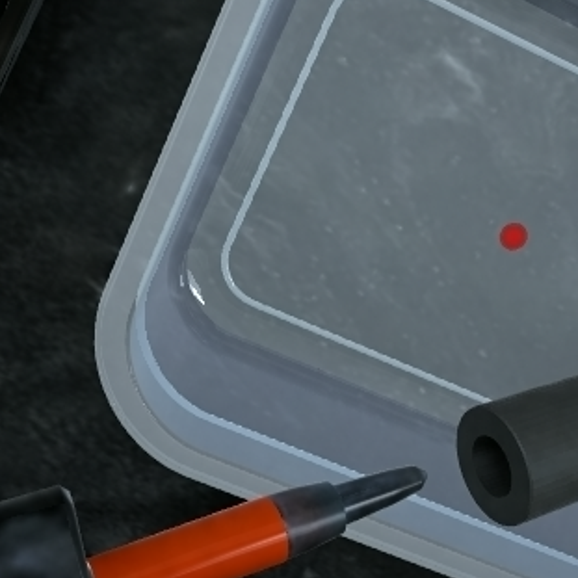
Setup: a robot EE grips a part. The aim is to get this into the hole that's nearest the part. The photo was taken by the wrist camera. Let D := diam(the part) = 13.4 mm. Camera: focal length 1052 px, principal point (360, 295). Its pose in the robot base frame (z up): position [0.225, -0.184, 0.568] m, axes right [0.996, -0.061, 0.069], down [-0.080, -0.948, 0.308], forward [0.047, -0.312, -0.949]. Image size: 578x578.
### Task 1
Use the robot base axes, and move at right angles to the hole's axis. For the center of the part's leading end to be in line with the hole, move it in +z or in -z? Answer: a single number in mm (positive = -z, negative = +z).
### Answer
1.1
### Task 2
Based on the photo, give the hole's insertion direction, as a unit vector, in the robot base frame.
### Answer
[0.90, 0.00, -0.44]
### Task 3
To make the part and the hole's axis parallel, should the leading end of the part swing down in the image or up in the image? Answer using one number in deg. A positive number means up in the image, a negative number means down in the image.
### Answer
-0.8
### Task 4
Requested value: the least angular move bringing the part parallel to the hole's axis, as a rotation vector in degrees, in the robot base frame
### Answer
[0, -1, 0]
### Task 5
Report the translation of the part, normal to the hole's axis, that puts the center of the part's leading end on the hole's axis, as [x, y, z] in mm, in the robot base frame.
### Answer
[-0.6, -4.5, -1.1]
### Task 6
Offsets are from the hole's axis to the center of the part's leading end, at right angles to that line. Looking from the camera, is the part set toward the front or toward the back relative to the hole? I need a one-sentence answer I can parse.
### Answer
It is set toward the front.
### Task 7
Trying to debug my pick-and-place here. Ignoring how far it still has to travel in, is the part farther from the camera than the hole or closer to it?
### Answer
Closer
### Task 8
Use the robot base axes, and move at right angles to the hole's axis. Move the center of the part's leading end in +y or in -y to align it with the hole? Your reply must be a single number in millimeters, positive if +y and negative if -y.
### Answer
-4.5
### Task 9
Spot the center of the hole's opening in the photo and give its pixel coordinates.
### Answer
(491, 466)
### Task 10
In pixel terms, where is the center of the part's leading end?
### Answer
(425, 474)
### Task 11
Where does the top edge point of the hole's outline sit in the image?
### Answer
(480, 435)
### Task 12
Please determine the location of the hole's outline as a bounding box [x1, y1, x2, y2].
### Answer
[472, 435, 511, 498]
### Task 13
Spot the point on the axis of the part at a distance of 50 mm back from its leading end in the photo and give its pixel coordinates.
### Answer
(208, 552)
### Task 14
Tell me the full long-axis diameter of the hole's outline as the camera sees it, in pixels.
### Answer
66 px
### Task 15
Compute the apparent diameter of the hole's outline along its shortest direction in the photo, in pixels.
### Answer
34 px
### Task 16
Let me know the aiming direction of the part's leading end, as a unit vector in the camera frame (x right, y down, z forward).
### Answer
[0.85, -0.22, 0.48]
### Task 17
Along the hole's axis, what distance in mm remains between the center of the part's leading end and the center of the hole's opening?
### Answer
18.3 mm
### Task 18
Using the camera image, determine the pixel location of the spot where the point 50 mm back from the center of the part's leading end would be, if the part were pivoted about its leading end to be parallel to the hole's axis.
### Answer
(206, 549)
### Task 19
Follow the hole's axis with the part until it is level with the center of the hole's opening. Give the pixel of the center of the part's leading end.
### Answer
(494, 450)
